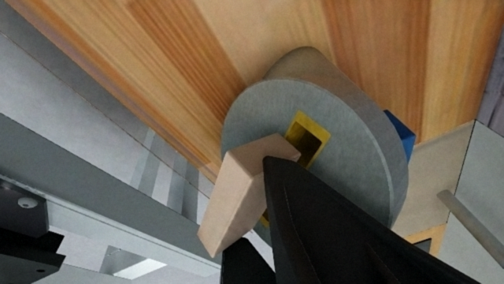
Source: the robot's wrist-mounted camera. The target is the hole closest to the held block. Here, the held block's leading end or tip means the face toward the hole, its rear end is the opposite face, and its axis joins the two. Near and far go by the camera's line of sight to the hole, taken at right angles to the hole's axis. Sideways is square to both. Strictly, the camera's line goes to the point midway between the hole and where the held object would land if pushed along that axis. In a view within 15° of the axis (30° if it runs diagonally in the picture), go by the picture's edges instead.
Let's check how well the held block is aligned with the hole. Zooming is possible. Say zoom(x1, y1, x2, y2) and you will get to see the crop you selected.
zoom(160, 40, 370, 250)
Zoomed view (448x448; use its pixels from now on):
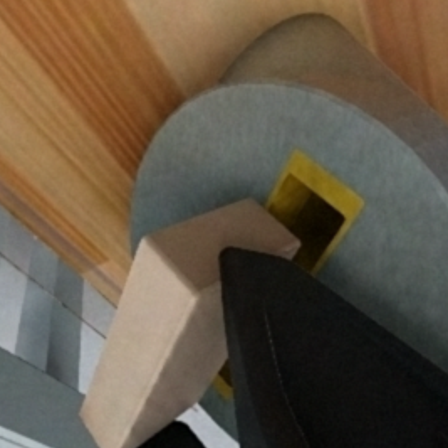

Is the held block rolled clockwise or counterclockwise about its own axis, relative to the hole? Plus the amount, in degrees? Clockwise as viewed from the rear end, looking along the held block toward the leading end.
1° clockwise

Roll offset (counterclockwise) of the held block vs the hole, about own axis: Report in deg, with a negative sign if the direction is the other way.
-1

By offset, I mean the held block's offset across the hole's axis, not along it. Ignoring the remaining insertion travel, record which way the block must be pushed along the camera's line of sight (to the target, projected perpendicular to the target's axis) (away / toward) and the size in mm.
Toward, 5 mm

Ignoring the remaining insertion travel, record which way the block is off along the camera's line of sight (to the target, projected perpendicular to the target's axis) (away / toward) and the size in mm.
Away, 5 mm

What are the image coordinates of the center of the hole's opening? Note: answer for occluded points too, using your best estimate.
[255, 295]

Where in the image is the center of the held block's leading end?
[222, 312]

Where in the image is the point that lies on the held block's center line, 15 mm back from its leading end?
[174, 341]

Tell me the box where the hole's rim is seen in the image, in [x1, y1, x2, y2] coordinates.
[194, 171, 348, 389]

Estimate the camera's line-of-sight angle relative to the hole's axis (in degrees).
45

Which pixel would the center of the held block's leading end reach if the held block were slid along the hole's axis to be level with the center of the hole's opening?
[241, 302]

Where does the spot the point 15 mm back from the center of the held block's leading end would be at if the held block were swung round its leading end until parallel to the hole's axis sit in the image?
[174, 341]
